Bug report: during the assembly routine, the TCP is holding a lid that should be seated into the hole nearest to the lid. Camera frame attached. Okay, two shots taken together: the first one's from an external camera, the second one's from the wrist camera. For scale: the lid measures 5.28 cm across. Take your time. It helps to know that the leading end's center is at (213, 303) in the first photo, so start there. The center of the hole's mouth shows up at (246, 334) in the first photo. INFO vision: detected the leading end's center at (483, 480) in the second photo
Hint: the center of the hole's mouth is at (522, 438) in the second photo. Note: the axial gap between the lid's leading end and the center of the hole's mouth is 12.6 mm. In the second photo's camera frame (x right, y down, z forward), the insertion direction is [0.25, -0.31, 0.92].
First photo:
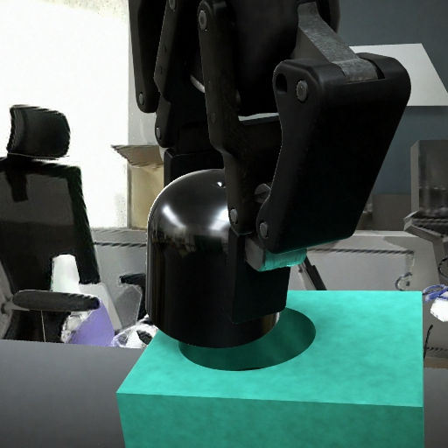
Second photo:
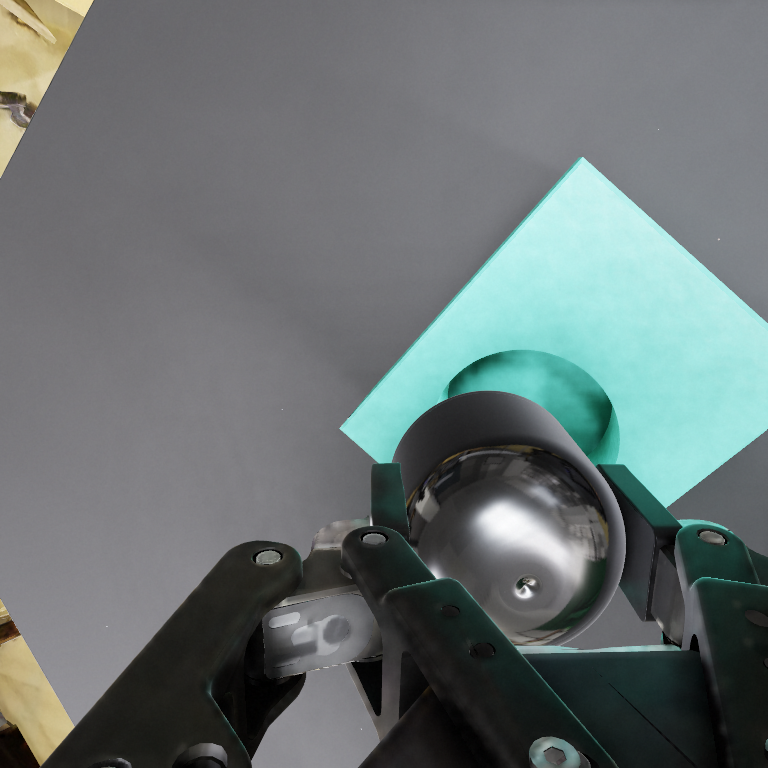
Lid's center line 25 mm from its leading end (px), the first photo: (216, 249)
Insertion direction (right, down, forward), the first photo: [0.11, 0.94, 0.33]
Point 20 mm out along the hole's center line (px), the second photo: (517, 468)
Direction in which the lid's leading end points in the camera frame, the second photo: [-0.02, -0.27, 0.96]
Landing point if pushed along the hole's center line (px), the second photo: (487, 461)
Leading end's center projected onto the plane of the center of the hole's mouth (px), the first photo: (216, 331)
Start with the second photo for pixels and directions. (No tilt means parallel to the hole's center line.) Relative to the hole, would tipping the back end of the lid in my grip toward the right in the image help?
No
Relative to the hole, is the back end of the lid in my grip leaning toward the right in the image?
Yes
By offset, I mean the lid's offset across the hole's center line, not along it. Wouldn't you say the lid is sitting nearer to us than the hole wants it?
No
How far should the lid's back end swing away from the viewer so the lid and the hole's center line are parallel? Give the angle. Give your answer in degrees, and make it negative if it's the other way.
5
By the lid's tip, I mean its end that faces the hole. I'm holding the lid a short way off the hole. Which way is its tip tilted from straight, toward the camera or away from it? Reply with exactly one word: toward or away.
away
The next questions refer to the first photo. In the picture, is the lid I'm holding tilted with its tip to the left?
Yes
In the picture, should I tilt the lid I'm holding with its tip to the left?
No
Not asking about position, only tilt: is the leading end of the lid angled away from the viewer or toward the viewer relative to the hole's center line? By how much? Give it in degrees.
13 deg away
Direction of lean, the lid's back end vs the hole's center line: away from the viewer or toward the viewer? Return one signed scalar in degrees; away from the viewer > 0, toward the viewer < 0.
-13
